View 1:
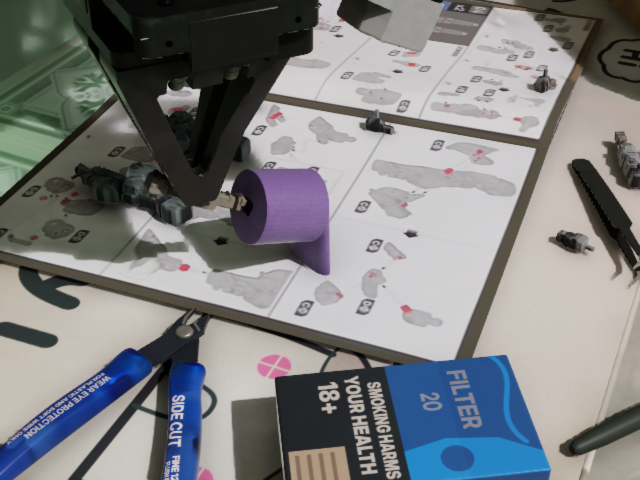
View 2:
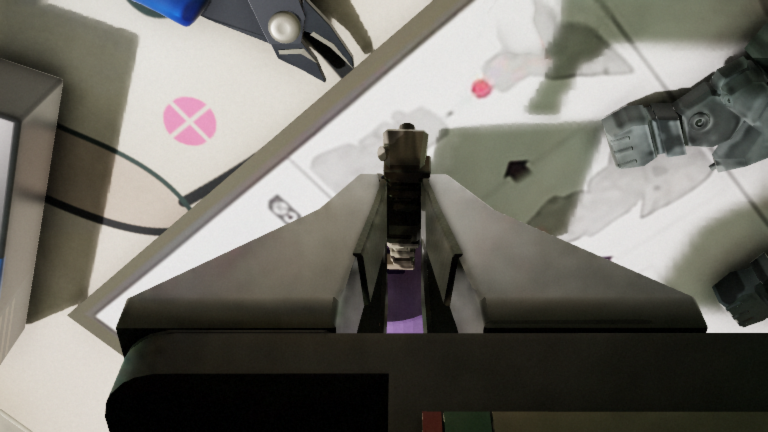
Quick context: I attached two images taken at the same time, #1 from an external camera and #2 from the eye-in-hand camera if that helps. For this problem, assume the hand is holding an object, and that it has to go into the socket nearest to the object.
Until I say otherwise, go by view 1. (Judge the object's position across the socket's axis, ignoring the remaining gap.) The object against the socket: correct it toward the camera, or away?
toward the camera

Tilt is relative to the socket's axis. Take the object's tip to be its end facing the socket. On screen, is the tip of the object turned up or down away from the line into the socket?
down

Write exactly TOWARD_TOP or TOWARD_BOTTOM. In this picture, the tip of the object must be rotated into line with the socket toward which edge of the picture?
TOWARD_TOP

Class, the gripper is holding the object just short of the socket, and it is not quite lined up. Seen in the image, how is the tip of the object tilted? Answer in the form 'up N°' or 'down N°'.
down 13°

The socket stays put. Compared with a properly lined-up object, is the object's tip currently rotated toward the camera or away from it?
The tip is rotated 4° away from the camera.

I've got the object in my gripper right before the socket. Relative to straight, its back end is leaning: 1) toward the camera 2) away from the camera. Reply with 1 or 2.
1

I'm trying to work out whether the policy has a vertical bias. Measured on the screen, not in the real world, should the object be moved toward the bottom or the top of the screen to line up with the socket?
Bottom
